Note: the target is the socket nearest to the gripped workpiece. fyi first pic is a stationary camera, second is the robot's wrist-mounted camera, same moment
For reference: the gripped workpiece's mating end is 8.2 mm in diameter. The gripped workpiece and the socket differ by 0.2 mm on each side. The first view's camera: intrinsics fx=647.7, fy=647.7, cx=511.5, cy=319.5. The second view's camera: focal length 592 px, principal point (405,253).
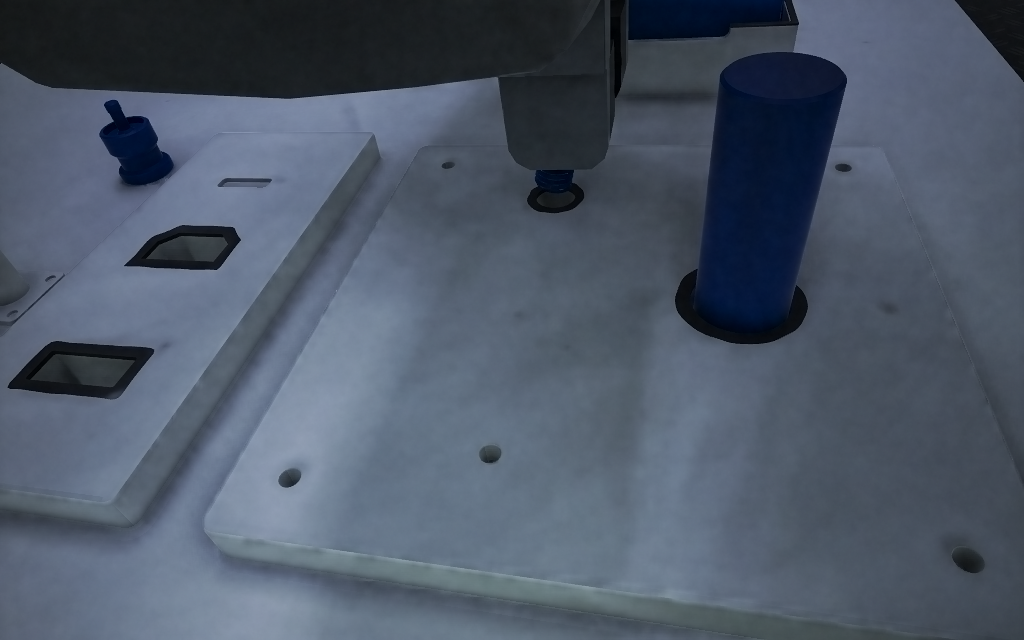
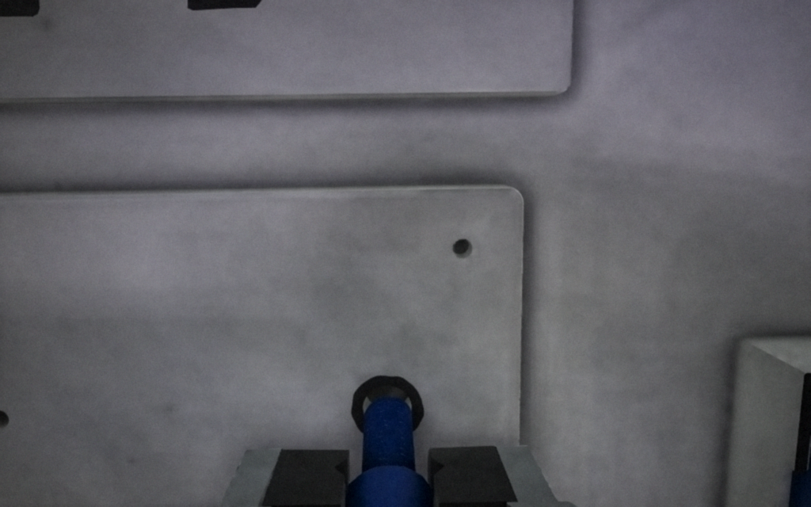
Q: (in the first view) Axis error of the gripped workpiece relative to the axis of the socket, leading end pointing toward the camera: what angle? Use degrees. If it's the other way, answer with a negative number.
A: -2
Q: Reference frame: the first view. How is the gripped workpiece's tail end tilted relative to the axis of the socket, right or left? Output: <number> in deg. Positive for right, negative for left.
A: 11
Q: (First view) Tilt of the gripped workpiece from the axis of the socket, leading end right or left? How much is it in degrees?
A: 11 degrees left
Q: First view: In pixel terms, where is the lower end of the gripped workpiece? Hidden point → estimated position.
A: (552,183)
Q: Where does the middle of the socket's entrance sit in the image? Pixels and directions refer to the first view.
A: (555,196)
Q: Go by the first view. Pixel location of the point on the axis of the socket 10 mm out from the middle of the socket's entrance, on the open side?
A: (553,156)
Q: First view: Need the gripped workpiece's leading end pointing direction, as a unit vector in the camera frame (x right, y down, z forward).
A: [-0.09, 0.71, 0.70]
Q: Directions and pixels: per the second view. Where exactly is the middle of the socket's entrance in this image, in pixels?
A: (387,408)
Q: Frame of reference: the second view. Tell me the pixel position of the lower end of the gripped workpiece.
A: (388,414)
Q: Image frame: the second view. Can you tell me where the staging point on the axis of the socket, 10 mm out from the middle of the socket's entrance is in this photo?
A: (386,435)
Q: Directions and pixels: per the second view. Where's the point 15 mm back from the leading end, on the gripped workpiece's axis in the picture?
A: (388,475)
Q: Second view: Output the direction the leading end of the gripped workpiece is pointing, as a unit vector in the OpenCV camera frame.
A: [-0.04, -0.36, 0.93]
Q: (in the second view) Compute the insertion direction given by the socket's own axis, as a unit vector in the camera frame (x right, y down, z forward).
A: [-0.02, -0.17, 0.99]
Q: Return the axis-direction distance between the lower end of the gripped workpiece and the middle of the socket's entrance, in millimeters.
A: 3.3
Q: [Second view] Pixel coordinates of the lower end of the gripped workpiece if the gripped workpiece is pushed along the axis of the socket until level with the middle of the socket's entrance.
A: (388,406)
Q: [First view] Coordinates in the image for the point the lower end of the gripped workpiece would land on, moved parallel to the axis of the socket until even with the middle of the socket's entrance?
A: (553,196)
